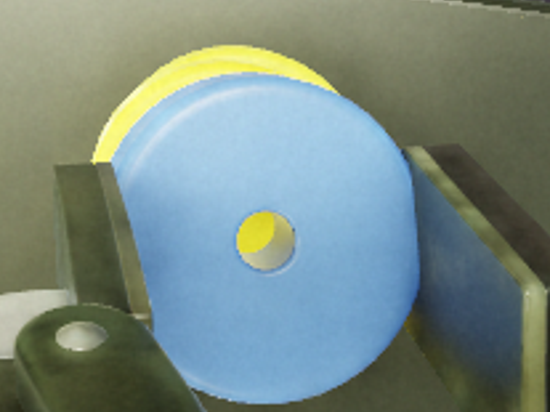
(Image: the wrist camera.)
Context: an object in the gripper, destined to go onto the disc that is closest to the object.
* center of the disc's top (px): (228, 201)
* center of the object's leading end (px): (247, 225)
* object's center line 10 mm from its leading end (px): (265, 240)
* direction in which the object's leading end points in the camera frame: [-0.04, 0.03, 1.00]
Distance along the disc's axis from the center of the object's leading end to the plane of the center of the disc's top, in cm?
Can't tell exactly when looking along the axis: about 1.00 to 3.00 cm. A look from the side would help.
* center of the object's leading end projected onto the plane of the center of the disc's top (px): (230, 200)
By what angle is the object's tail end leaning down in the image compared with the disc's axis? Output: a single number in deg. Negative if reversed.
-1
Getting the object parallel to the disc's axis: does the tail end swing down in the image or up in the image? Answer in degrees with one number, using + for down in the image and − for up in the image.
1
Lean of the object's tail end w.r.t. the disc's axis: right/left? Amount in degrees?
right, 5°
